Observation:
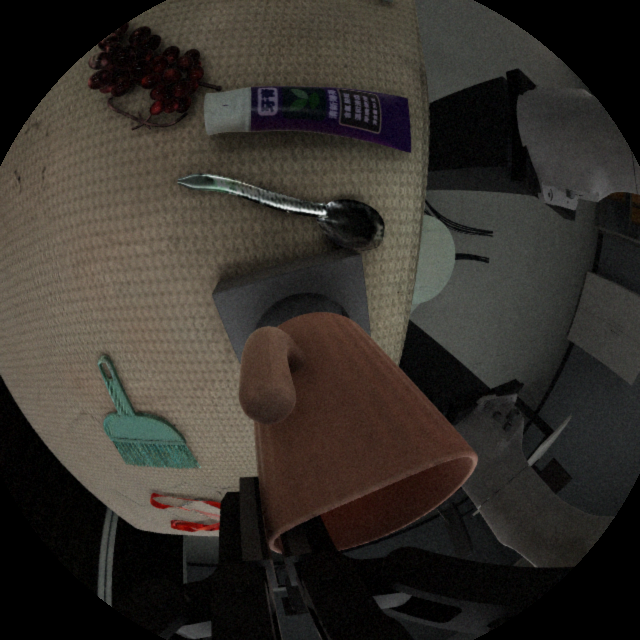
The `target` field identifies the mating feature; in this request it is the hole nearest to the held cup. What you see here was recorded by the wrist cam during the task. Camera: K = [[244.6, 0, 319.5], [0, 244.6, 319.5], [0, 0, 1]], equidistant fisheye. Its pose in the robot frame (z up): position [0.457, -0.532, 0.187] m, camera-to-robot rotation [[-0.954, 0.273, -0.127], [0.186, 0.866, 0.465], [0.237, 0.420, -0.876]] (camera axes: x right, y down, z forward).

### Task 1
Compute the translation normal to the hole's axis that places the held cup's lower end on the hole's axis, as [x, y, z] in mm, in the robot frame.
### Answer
[-0.6, 4.7, 0.0]
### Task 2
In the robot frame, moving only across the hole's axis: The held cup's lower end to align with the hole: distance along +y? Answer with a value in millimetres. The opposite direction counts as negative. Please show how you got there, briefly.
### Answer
Move right ≈ 0.2 mm, along [-1.00, -0.08, 0.00]
Move to the far side ≈ 4.7 mm, along [-0.08, 1.00, 0.00]
y: 0.2 × -0.08 + 4.7 × 1.0 = 4.7 mm
=> 4.7
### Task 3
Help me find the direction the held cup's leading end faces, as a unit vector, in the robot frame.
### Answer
[0.02, -0.01, -1.00]
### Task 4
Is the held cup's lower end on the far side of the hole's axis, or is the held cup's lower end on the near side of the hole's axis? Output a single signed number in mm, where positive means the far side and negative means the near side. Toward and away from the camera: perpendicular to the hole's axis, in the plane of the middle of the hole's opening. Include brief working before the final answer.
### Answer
Leading end at (314, 367), hole at (304, 341)
Gap along the axis ≈ 39.0 mm
Pushed straight in, it lands at (302, 336)
Its miss has a component of 5.4 px to the near side
Scale that way ≈ 1.14 px/mm
Offset = 5.4 / 1.14 = 4.7 mm
=> -4.7
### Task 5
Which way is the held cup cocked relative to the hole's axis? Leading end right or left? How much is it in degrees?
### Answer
Left, 1°
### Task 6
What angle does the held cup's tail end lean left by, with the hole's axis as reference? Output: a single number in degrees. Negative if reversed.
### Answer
-1
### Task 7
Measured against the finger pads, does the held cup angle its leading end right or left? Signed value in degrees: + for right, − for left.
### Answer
1
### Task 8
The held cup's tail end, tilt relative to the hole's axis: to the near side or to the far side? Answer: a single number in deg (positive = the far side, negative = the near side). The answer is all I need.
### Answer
1
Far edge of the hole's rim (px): (318, 378)
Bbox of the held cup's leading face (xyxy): [252, 311, 369, 409]
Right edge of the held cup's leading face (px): (369, 345)
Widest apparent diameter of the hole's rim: 101 px
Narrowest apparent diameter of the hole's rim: 86 px
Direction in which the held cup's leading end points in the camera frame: [-0.26, -0.42, 0.87]
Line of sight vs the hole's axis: 32°
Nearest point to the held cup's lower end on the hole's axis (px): (316, 372)
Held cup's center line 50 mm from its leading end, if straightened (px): (338, 429)
